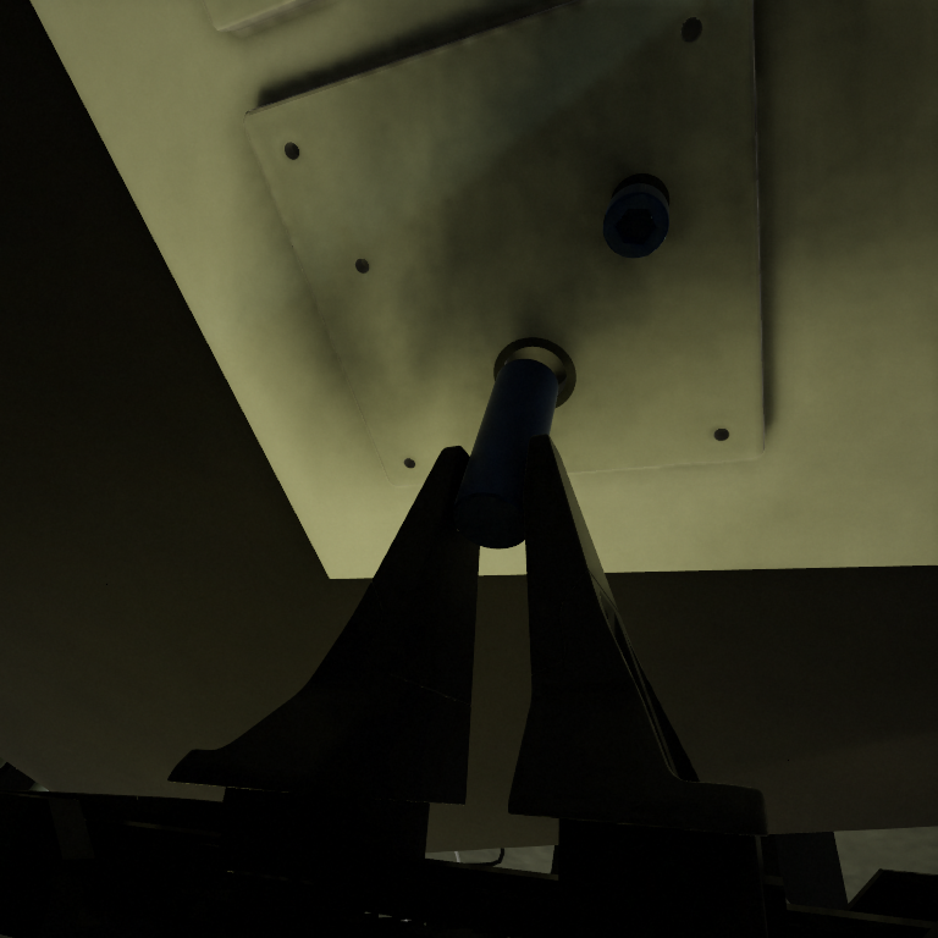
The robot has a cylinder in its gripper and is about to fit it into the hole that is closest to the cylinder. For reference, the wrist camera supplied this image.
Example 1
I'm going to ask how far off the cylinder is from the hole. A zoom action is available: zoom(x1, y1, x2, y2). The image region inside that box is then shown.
zoom(410, 310, 670, 570)
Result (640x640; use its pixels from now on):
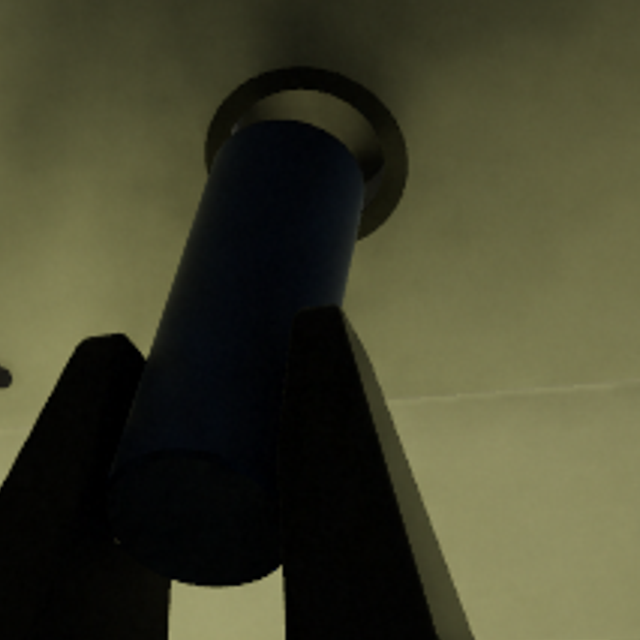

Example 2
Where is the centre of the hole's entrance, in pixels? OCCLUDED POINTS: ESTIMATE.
[304, 162]

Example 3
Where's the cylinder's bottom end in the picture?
[287, 183]

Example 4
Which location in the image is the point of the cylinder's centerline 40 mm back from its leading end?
[217, 447]

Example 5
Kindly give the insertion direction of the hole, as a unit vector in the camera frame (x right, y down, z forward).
[0.24, -0.58, 0.78]

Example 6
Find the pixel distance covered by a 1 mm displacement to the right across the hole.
9.2

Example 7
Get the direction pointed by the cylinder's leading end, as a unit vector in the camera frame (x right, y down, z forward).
[0.22, -0.66, 0.72]

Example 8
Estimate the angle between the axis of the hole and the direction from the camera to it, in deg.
29°

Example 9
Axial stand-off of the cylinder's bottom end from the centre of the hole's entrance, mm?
8.3 mm

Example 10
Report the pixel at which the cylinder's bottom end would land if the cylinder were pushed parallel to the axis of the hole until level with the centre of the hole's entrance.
[300, 146]

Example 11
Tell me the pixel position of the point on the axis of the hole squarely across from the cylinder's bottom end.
[292, 199]

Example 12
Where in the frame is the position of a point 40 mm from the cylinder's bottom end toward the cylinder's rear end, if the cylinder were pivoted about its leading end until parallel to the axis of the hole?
[206, 408]

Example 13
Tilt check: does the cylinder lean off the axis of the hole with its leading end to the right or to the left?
left

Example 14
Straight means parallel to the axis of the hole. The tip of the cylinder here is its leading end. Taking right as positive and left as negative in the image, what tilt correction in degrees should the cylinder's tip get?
3°

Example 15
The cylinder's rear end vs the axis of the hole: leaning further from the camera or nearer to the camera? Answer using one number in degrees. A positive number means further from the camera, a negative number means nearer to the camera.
+5

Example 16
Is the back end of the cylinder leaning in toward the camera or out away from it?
away

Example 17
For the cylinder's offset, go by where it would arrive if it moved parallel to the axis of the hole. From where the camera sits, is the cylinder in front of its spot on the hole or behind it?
in front

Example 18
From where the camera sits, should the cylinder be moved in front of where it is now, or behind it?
behind

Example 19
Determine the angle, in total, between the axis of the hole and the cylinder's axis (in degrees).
6°
